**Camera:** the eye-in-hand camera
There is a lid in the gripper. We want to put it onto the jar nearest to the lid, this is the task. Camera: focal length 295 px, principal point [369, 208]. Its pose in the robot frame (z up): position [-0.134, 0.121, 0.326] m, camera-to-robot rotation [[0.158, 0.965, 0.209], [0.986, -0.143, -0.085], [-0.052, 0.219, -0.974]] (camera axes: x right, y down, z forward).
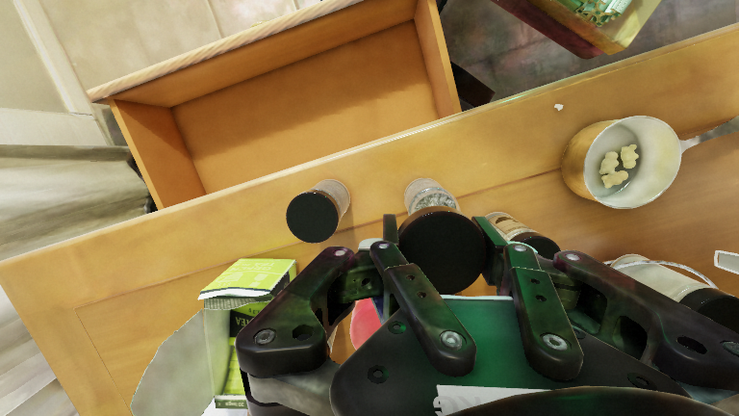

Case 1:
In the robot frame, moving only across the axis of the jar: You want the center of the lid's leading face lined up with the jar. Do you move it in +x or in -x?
+x
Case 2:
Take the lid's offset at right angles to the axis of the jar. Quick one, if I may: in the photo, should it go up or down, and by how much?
Down, 6.0 mm
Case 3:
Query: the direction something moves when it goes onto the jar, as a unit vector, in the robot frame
[0.00, 0.00, -1.00]
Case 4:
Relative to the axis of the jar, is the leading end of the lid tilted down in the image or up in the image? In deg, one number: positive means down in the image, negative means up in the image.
-0.6
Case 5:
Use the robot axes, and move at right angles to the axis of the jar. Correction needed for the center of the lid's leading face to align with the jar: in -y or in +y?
+y
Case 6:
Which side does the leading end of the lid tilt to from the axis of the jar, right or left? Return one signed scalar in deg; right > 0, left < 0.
-0.7
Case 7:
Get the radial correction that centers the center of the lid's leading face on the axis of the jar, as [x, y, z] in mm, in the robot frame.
[8.4, 14.2, 0.0]
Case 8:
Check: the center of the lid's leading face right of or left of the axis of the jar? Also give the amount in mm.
Left, 15.3 mm
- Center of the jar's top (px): [434, 212]
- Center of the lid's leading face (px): [436, 246]
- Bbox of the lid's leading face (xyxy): [394, 205, 479, 284]
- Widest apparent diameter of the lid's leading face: 85 px
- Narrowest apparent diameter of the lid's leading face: 79 px
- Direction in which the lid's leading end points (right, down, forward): [0.04, -0.23, 0.97]
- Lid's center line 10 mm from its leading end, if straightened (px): [439, 253]
